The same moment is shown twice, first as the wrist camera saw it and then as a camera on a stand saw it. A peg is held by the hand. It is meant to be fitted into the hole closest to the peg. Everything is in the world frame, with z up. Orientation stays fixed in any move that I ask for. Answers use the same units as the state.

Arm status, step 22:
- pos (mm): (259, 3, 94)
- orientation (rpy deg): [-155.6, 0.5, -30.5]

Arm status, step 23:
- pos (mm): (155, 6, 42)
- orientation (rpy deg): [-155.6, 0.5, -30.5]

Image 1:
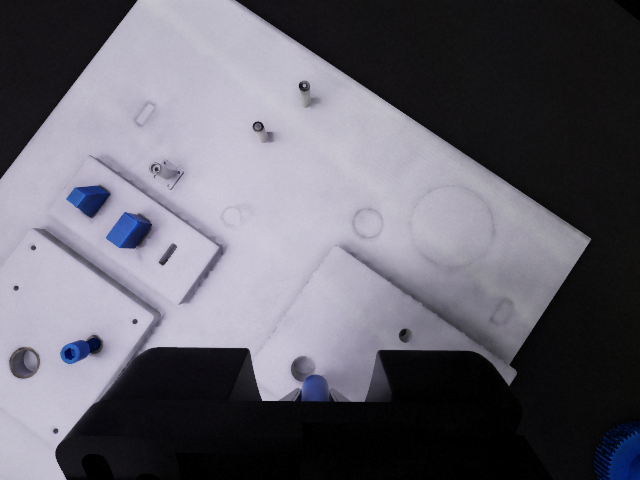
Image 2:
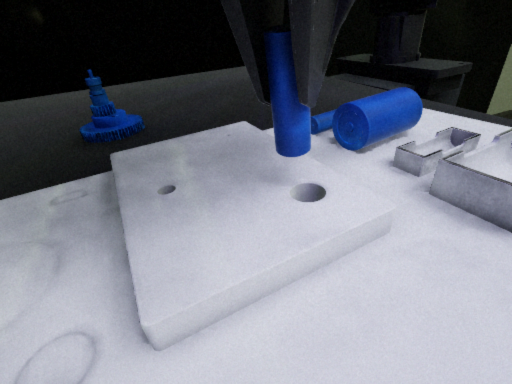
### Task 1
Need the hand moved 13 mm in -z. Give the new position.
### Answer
(155, 6, 29)

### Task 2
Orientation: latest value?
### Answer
[-155.6, 0.5, -30.5]

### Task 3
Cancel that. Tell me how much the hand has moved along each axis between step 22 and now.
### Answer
(-104, 3, -52)
